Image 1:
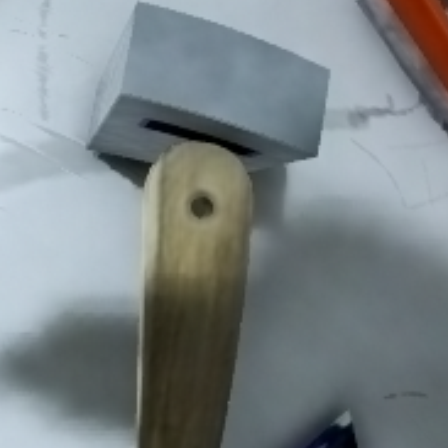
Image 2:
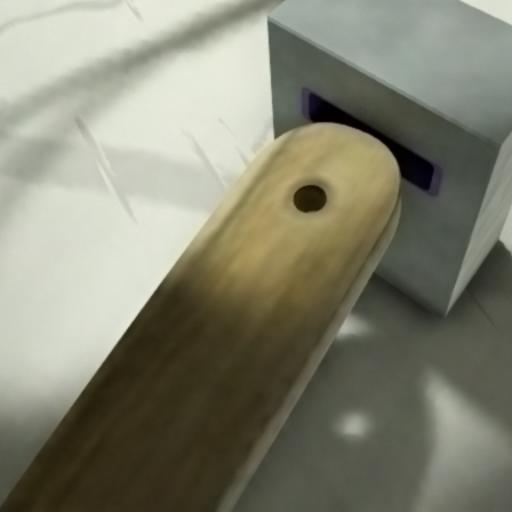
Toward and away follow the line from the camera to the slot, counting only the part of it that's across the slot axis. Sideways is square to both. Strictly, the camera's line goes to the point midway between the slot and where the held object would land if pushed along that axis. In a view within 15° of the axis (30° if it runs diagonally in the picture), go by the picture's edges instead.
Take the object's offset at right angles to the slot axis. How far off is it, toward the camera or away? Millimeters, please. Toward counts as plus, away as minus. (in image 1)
+2.5 mm
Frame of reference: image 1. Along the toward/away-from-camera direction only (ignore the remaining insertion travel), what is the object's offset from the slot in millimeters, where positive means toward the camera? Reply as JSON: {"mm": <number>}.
{"mm": 2.5}
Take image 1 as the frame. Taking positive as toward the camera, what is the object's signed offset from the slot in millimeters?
+2.5 mm
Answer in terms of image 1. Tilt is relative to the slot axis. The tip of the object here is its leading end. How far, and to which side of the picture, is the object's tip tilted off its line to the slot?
8° to the left
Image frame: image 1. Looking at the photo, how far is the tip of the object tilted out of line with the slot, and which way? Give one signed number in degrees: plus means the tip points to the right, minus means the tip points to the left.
-8°
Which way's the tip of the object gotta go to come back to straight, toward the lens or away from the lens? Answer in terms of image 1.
Away
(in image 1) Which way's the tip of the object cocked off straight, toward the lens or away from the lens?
Toward
